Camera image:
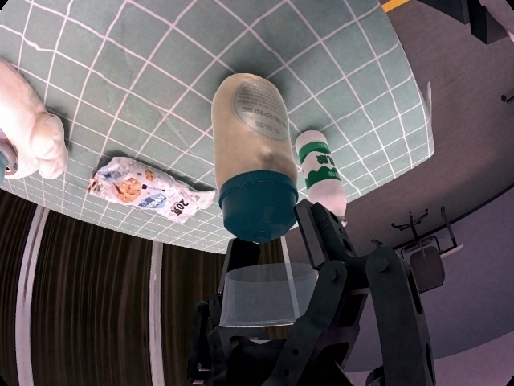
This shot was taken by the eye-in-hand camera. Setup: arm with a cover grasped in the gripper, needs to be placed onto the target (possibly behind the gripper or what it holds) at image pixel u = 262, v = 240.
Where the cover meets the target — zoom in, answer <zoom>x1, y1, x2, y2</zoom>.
<zoom>190, 200, 350, 360</zoom>
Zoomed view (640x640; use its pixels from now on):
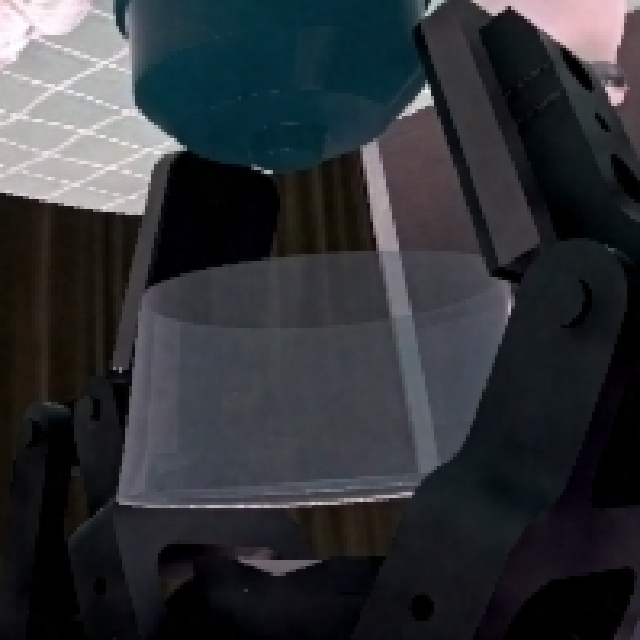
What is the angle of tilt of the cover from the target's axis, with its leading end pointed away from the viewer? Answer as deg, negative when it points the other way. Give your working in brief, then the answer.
If it were straight, the cover would be seen about 80° from end-on
It's seen about 78° from end-on
Its rear end leans 80 - 78 = 2° toward the viewer, so its leading end points away from the viewer
Answer: +2
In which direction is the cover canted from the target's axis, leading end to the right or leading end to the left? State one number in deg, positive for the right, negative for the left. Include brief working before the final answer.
Leading end at (324, 297)
20 mm back along its center line: (335, 446)
If it were straight, that would be at (340, 446)
The difference has a component of 5.5 px to the left
At about 8.0 px/mm, that's 5.5 / 8.0 = 0.7 mm
Its rear end leans asin(0.7 / 20) = 2° that way, so its leading end points to the right
Answer: +2
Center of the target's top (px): (289, 161)
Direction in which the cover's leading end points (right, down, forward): [-0.05, -0.84, 0.55]
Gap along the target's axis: 19.6 mm
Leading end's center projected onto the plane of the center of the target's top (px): (309, 158)
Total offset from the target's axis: 2.7 mm
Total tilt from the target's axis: 3°
